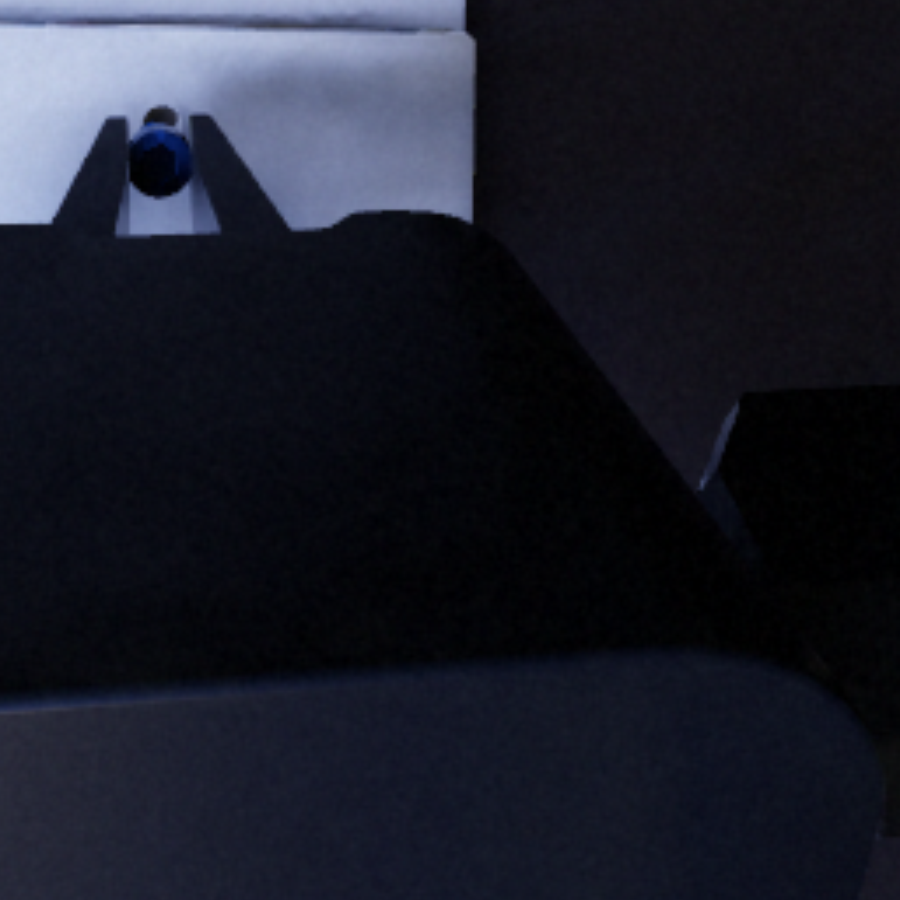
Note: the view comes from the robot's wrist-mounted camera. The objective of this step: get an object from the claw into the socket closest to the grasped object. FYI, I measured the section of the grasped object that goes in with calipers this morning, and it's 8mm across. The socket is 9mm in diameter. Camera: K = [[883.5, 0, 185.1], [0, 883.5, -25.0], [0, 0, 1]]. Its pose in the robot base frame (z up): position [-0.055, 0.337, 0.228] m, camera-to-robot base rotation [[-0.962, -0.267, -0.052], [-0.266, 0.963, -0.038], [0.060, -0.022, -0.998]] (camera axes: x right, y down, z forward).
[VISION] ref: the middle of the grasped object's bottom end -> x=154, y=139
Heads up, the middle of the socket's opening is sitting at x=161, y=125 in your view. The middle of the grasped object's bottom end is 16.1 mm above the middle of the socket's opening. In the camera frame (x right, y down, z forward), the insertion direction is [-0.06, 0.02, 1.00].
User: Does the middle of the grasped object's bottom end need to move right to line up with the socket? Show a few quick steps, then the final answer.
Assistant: Leading end at x=154, y=139, socket at x=161, y=125
Gap along the axis ≈ 16.1 mm
Pushed straight in, it lands at x=153, y=127
Its miss has a component of 8.9 px left
Scale that way ≈ 4.27 px/mm
Offset = 8.9 / 4.27 = 2.1 mm
Final answer: yes
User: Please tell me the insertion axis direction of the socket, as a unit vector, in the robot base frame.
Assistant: [0.00, 0.00, -1.00]
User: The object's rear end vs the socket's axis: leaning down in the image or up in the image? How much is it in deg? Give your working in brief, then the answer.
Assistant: Leading end at x=154, y=139
20 mm back along its center line: x=158, y=156
If it were straight, that would be at x=157, y=155
The difference has a component of 0.4 px down in the image
At about 5.19 px/mm, that's 0.4 / 5.19 = 0.1 mm
Its rear end leans asin(0.1 / 20) = 0° that way
Final answer: 0 deg
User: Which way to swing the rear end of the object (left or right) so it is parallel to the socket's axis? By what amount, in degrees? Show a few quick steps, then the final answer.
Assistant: Leading end at x=154, y=139
20 mm back along its center line: x=158, y=156
If it were straight, that would be at x=157, y=155
The difference has a component of 1.0 px right
At about 5.17 px/mm, that's 1.0 / 5.17 = 0.2 mm
Its rear end leans asin(0.2 / 20) = 1° that way, so its leading end points left
Final answer: left, 1 deg
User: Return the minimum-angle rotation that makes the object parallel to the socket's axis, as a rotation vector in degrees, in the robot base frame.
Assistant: [0, 1, 0]
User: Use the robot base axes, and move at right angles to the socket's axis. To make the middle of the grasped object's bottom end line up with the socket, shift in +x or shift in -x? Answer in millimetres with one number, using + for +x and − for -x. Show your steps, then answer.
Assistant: Move right ≈ 2.1 mm, along [-0.96, -0.27, 0.00]
Move down in the image ≈ -0.6 mm, along [-0.27, 0.96, 0.00]
x: 2.1 × -0.96 + -0.6 × -0.27 = -1.9 mm
Final answer: -1.9
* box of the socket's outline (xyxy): [142, 106, 181, 144]
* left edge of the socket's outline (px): x=142, y=125
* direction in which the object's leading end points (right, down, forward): [-0.07, 0.02, 1.00]
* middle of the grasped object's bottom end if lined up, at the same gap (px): x=164, y=136
